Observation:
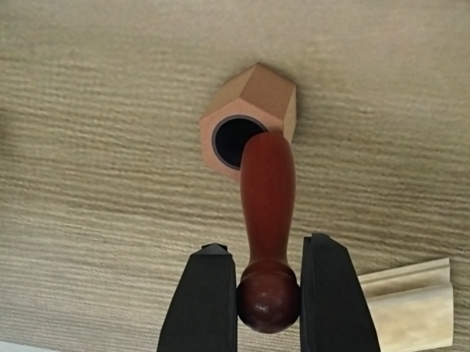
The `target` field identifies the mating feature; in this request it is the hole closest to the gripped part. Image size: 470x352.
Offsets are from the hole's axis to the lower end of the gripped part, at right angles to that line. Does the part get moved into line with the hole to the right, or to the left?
left
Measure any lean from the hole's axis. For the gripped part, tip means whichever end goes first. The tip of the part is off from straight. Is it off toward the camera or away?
toward
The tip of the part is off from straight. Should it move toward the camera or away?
away
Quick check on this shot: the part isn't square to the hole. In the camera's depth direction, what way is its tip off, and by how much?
Toward the camera, 9.8°
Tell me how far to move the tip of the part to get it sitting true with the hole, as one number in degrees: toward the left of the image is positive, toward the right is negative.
-12.6°
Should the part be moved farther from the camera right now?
Yes
